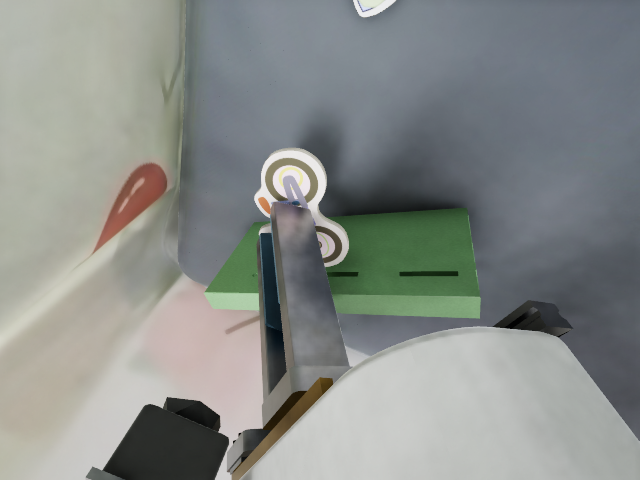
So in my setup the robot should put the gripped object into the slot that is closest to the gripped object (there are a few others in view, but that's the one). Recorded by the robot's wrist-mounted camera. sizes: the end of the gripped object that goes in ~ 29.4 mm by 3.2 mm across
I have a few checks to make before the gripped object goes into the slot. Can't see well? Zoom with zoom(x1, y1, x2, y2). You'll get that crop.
zoom(190, 110, 430, 350)
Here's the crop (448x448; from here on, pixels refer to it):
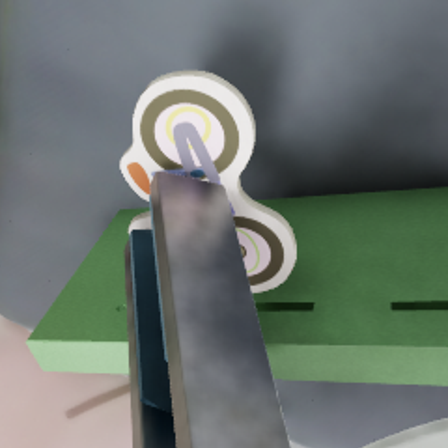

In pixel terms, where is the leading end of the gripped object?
(256, 289)

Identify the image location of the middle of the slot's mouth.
(267, 306)

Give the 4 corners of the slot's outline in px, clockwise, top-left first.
(224, 302), (315, 302), (312, 310), (221, 311)

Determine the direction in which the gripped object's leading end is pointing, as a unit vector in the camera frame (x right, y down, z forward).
[0.26, 0.79, 0.56]

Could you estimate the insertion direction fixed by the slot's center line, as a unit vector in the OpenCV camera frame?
[0.24, 0.80, 0.56]

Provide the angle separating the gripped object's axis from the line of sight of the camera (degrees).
51

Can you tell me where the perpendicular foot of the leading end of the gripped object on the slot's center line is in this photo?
(260, 282)

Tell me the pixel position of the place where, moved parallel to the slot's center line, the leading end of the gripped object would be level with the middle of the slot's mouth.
(264, 314)

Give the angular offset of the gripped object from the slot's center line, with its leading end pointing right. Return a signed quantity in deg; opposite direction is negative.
1

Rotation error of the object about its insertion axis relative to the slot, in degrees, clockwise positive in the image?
-6

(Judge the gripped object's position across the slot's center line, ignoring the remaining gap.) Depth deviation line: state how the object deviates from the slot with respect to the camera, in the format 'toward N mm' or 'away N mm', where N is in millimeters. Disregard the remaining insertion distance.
toward 3 mm

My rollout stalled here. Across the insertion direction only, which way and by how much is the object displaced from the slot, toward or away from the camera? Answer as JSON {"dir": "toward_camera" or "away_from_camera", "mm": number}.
{"dir": "toward_camera", "mm": 3}
